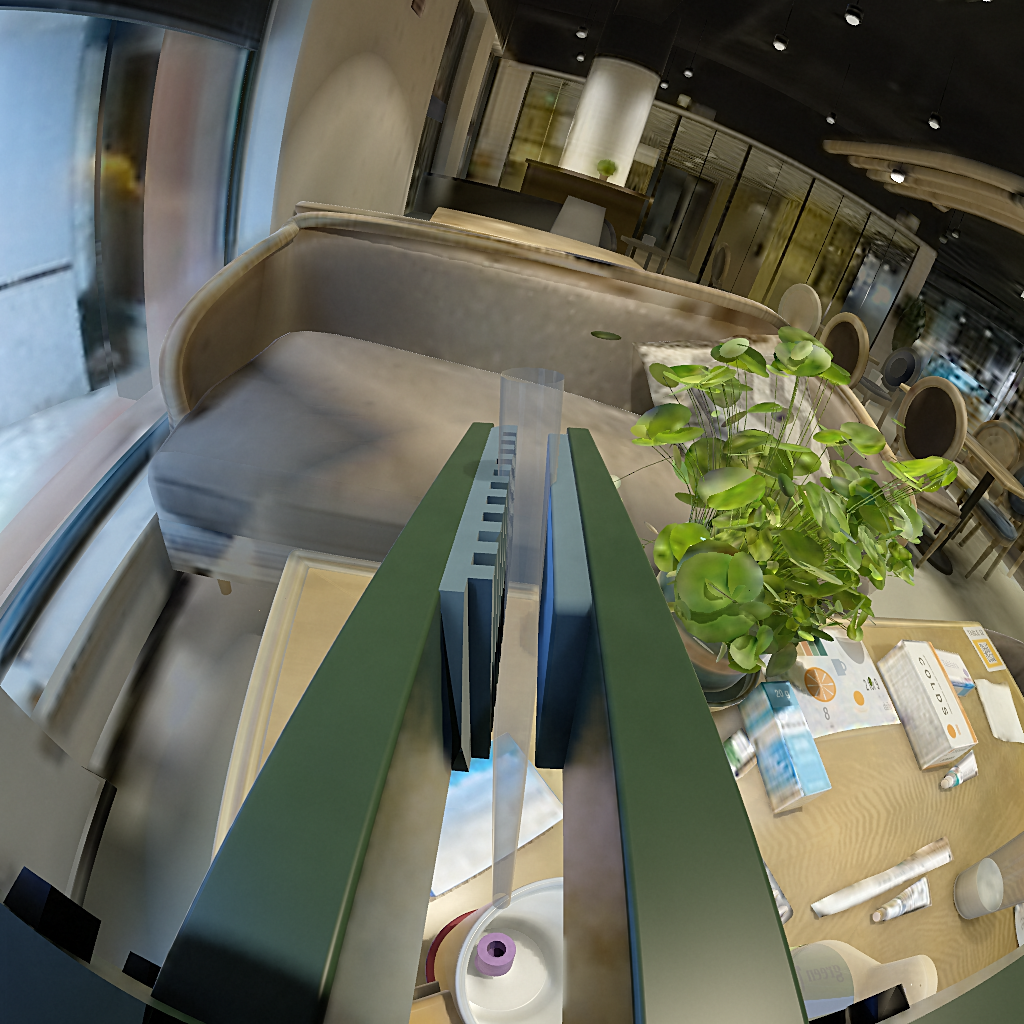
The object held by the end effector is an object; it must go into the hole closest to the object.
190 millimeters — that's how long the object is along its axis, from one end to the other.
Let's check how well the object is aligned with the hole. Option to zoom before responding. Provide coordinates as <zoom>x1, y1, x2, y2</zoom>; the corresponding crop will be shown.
<zoom>440, 850, 560, 970</zoom>
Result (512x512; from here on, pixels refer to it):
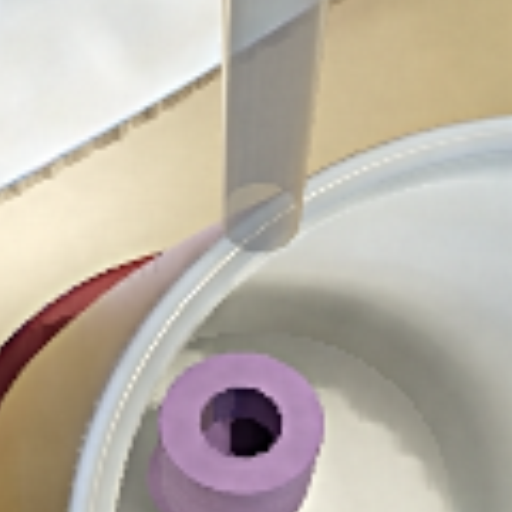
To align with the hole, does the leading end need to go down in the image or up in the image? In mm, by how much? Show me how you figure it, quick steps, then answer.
Leading end at (260, 218), hole at (241, 422)
Gap along the axis ≈ 77.2 mm
Pushed straight in, it lands at (242, 395)
Its miss has a component of 27.0 px up in the image
Scale that way ≈ 7.3 px/mm
Offset = 27.0 / 7.3 = 3.7 mm
So: 3.7 mm down
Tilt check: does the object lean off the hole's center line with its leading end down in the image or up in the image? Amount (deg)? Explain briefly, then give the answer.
Leading end at (260, 218)
50 mm back along its center line: (272, 48)
If it were straight, that would be at (280, 18)
The difference has a component of 29.6 px down in the image
At about 11.99 px/mm, that's 29.6 / 11.99 = 2.5 mm
Its tail end leans asin(2.5 / 50) = 3° that way, so its leading end points up in the image
So: 3 degrees up
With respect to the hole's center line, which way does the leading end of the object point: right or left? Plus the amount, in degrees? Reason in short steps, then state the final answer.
Leading end at (260, 218)
50 mm back along its center line: (272, 48)
If it were straight, that would be at (280, 18)
The difference has a component of 7.3 px left
At about 14.1 px/mm, that's 7.3 / 14.1 = 0.5 mm
Its tail end leans asin(0.5 / 50) = 1° that way, so its leading end points right
So: 1 degree right
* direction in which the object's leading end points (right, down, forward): [-0.03, 0.86, 0.51]
